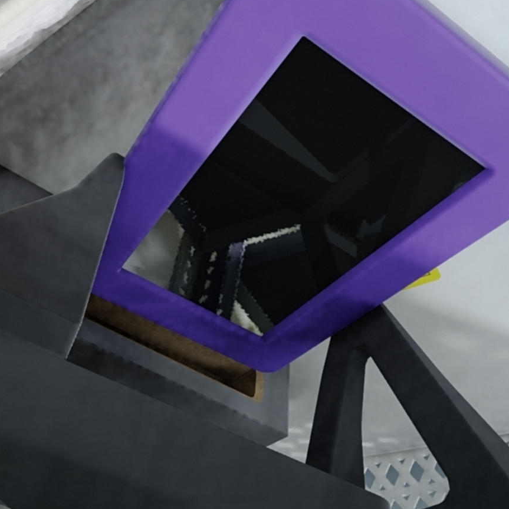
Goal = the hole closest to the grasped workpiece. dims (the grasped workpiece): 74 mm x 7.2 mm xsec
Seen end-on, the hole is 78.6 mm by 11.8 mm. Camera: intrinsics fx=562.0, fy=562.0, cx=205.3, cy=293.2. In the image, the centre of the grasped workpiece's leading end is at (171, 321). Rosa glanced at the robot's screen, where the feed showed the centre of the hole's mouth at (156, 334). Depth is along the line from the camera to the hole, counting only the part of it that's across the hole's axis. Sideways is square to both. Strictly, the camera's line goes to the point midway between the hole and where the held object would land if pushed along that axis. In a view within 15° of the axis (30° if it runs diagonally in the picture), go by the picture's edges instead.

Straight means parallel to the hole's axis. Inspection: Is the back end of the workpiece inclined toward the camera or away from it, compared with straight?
The back end is inclined 3° toward the camera.
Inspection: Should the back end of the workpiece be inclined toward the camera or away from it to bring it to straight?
The back end should be inclined 3° away from the camera.
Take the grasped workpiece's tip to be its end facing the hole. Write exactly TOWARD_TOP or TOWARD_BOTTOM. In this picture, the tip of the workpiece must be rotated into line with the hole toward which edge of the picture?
TOWARD_TOP
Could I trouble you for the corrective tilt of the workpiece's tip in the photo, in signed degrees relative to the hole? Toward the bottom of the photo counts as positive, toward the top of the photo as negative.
-2°
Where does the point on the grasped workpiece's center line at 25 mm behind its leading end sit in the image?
(214, 279)
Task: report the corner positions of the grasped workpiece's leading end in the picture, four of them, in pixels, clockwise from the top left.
(66, 261), (266, 357), (264, 376), (58, 280)
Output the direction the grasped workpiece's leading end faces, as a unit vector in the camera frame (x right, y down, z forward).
[-0.52, 0.49, 0.70]
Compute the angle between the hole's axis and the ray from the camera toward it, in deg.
42°
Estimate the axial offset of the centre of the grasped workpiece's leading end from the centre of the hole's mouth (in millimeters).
8.1 mm
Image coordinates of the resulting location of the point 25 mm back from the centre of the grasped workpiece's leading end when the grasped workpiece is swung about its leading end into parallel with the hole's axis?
(219, 280)
